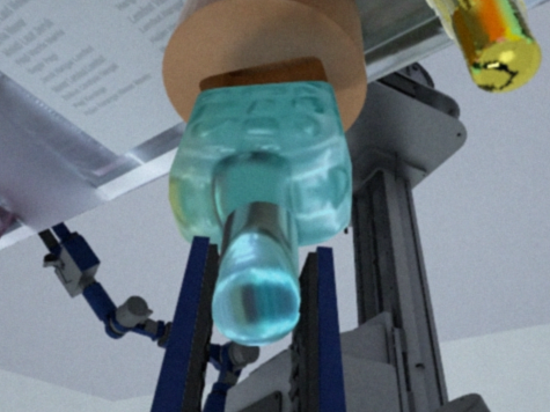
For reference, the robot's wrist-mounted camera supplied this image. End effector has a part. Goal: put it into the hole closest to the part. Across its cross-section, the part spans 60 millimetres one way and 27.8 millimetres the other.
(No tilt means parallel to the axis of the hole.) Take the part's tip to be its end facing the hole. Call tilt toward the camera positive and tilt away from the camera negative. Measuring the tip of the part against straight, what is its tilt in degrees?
-15.2°
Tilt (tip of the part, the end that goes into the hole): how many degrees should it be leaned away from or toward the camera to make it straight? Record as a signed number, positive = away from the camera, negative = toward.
-15.2°
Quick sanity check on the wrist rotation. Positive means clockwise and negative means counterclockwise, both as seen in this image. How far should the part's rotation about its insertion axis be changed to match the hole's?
-11.8°
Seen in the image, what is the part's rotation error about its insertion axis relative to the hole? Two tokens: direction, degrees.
clockwise 11.8
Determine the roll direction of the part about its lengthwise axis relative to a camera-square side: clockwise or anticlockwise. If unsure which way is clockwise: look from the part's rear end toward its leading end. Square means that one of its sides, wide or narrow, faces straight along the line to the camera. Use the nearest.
Anticlockwise
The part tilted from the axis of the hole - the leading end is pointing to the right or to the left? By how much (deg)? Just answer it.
1.5° left
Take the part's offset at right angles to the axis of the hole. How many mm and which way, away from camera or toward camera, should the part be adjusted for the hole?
8.9 mm away from the camera.
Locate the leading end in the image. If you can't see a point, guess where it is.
(267, 111)
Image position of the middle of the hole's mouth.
(265, 91)
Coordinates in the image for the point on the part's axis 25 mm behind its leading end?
(266, 139)
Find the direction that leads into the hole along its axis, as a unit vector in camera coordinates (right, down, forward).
[0.02, -0.74, 0.67]
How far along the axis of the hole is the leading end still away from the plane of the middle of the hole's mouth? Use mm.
24.4 mm
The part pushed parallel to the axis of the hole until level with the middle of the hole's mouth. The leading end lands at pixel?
(271, 77)
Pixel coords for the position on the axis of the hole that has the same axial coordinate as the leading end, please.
(261, 124)
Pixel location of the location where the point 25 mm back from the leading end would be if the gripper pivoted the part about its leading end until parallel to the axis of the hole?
(262, 152)
